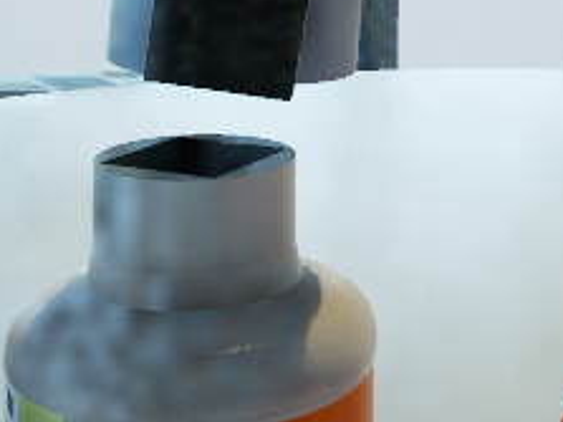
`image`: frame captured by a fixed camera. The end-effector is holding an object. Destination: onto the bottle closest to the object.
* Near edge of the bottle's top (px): (193, 180)

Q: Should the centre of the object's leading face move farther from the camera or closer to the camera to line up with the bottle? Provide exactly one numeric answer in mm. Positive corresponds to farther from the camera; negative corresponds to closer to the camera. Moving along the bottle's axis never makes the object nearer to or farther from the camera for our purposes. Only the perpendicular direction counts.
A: -4.6
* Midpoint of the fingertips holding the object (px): (237, 54)
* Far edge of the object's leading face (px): (231, 42)
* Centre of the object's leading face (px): (232, 61)

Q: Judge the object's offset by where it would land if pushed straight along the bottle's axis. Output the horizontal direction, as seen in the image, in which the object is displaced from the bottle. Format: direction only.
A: right

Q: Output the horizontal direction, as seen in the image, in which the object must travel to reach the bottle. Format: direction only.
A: left
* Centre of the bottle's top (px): (195, 155)
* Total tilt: 4 degrees
